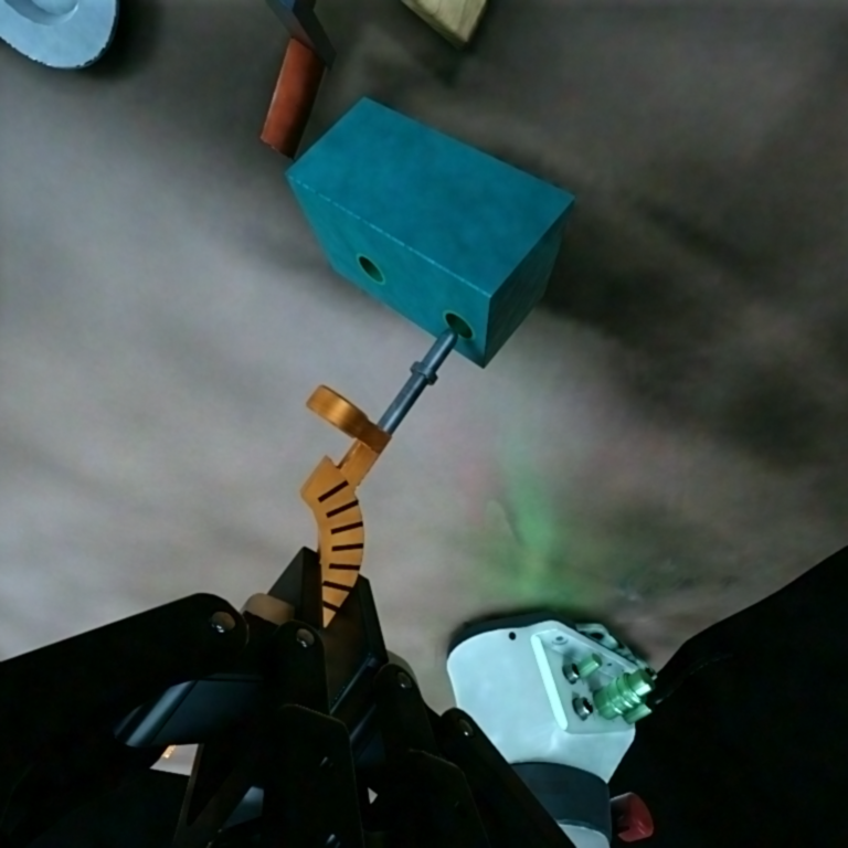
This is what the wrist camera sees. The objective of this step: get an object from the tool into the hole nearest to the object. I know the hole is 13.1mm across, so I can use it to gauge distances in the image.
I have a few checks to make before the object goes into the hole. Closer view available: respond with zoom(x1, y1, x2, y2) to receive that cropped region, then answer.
zoom(370, 300, 510, 440)
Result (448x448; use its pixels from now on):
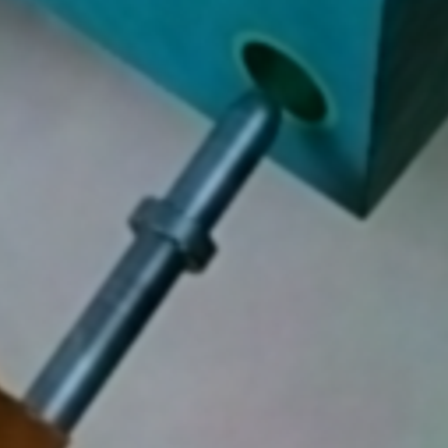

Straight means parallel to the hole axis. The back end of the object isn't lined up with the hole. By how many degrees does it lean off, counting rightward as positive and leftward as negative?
+5°

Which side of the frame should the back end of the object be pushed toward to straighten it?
Left

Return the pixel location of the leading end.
[266, 102]

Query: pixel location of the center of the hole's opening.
[283, 82]

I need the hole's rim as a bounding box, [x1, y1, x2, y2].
[241, 41, 327, 121]

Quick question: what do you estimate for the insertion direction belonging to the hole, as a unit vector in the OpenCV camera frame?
[0.63, -0.76, 0.15]

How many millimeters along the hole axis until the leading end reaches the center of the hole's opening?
3 mm

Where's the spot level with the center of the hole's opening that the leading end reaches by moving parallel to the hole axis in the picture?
[283, 82]

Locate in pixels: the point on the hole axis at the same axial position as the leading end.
[266, 102]
